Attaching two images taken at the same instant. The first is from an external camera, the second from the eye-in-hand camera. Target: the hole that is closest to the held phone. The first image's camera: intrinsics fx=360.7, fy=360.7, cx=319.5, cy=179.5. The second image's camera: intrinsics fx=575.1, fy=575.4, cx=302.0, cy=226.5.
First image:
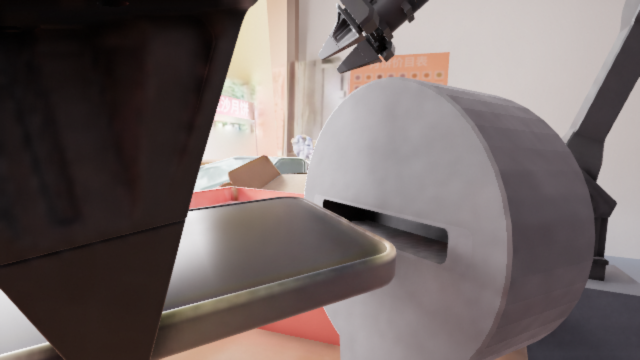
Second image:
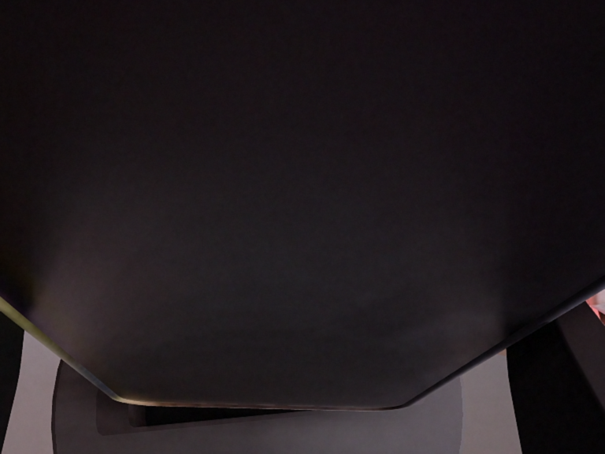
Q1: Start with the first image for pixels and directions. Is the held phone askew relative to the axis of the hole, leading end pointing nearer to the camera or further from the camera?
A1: nearer
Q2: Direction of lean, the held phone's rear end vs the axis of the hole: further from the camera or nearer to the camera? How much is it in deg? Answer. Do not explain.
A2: further, 2 degrees
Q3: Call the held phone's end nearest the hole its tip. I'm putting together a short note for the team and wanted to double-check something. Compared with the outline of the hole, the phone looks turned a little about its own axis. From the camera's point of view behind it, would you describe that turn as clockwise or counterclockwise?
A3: Clockwise
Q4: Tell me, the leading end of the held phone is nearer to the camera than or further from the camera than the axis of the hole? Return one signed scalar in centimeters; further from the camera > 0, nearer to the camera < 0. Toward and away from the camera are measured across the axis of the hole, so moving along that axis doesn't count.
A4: -0.1
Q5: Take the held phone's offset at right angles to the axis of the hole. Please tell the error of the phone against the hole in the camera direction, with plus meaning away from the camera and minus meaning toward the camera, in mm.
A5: -1 mm
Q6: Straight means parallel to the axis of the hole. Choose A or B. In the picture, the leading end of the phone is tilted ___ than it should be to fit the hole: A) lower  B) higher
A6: B
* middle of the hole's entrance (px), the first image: [371, 225]
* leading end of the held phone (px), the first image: [342, 227]
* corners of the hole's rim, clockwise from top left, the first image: [323, 198], [448, 229], [446, 266], [322, 222]
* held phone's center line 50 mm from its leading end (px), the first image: [221, 252]
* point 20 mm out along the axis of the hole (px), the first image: [332, 228]
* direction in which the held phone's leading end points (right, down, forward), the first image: [0.86, -0.10, 0.50]
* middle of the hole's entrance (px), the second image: [265, 392]
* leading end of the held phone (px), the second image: [264, 389]
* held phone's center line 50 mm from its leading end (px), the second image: [270, 345]
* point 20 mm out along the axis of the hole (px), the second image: [266, 387]
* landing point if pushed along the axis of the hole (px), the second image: [263, 393]
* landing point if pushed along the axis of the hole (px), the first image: [372, 225]
